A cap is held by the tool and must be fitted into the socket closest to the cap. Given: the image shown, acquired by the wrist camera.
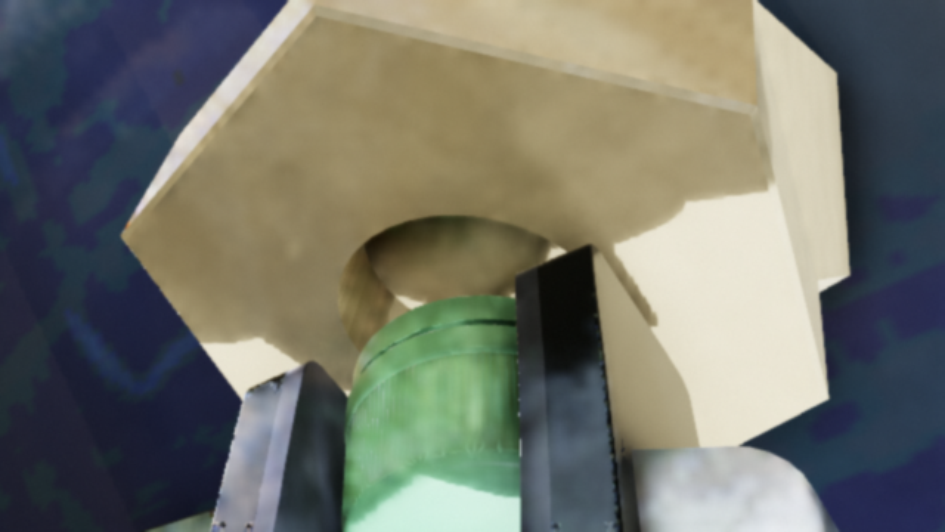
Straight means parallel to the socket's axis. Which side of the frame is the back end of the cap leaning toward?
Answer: Right

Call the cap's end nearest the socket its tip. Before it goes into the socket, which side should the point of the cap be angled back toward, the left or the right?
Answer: It should be angled back toward the right.

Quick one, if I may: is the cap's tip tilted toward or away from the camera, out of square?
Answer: Away

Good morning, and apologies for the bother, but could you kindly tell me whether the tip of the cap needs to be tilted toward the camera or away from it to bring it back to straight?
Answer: Toward

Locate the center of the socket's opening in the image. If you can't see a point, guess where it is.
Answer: (472, 321)

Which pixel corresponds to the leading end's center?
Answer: (479, 383)

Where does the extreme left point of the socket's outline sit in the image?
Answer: (337, 292)

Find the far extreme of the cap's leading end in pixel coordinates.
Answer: (462, 459)

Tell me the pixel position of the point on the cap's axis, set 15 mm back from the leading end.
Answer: (483, 510)

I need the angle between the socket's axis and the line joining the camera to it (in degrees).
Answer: 47 degrees

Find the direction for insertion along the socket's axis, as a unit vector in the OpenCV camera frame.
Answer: [0.16, -0.68, 0.72]

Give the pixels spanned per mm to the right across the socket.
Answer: 9.5

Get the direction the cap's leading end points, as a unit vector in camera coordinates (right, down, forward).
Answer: [-0.02, -0.68, 0.73]

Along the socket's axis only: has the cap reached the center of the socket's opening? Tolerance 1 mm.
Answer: no

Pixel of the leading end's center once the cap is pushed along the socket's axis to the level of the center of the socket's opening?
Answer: (491, 325)
